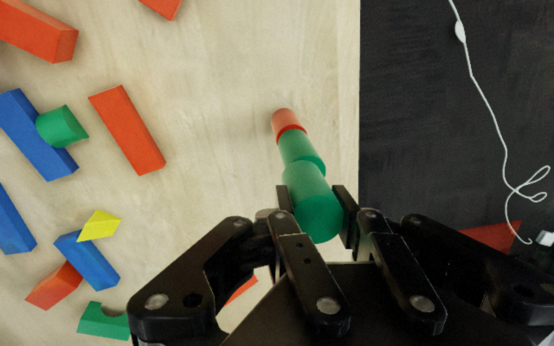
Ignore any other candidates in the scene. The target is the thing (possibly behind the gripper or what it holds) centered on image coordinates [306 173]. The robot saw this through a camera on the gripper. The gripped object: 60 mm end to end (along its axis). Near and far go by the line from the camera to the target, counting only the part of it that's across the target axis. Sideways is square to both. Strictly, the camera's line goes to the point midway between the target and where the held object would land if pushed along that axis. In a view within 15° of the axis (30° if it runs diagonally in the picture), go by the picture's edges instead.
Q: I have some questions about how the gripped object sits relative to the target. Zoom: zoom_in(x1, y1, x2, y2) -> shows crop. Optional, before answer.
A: zoom_in(210, 140, 370, 300)
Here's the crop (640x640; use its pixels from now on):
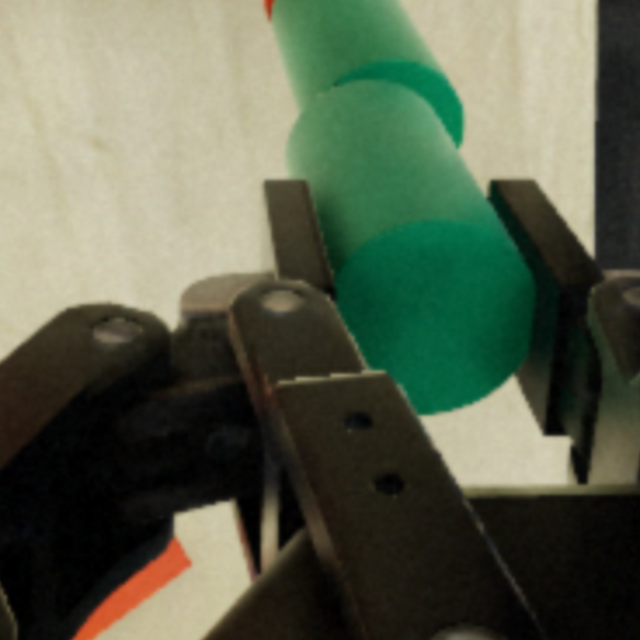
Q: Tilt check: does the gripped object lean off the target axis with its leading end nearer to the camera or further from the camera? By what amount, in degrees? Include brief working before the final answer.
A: If it were straight, the gripped object would be seen about 31° from end-on
It's seen about 23° from end-on
Its rear end leans 31 - 23 = 8° nearer to the camera, so its leading end points further from the camera
Final answer: further, 8 degrees
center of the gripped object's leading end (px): (365, 155)
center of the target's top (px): (387, 134)
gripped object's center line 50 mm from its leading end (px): (416, 288)
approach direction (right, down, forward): [-0.11, -0.46, 0.88]
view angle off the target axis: 30 degrees
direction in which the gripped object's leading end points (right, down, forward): [-0.06, -0.35, 0.93]
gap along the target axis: 3.9 mm
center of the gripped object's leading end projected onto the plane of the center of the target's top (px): (361, 145)
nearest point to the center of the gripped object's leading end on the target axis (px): (391, 143)
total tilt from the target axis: 7 degrees
